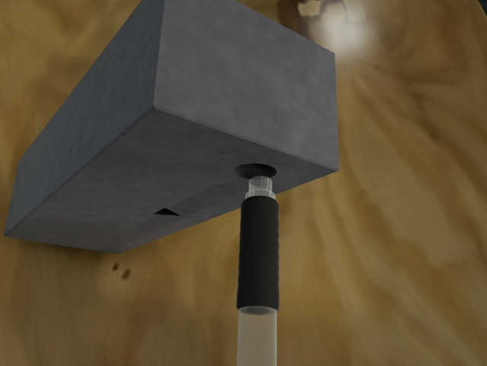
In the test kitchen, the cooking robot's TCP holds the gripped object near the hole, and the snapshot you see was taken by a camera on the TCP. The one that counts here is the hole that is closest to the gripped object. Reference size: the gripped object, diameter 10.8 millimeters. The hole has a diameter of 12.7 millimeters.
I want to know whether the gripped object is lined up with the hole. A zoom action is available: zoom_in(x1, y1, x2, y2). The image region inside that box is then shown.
zoom_in(140, 140, 340, 340)
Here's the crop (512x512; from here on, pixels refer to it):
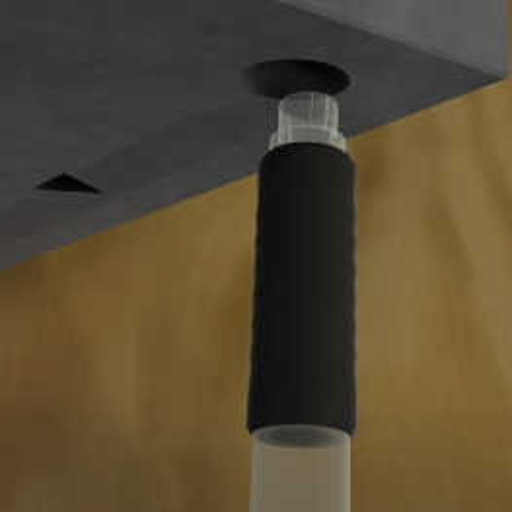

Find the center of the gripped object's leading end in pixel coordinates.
(308, 105)

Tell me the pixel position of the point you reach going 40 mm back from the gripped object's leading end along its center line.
(300, 467)

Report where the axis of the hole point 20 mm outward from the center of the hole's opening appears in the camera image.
(289, 253)

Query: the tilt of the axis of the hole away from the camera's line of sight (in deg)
68.6°

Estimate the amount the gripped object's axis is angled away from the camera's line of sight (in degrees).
61.5°

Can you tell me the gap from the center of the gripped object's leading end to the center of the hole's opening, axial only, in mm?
3 mm

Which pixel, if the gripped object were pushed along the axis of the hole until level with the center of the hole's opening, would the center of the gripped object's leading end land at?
(308, 82)

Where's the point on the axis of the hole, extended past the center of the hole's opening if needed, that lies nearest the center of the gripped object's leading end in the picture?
(293, 104)

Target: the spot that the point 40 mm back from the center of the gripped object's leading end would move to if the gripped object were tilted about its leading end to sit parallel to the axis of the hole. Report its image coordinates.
(300, 476)

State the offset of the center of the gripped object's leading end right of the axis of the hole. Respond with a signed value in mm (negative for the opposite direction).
2

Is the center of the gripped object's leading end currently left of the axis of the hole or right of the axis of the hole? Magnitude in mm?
right, 2 mm

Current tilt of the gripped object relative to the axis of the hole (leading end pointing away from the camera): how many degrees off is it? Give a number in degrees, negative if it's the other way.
8.2

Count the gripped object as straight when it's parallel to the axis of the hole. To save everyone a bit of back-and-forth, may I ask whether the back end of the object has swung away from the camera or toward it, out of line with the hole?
Toward

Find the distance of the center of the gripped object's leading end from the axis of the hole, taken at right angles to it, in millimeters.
2 mm
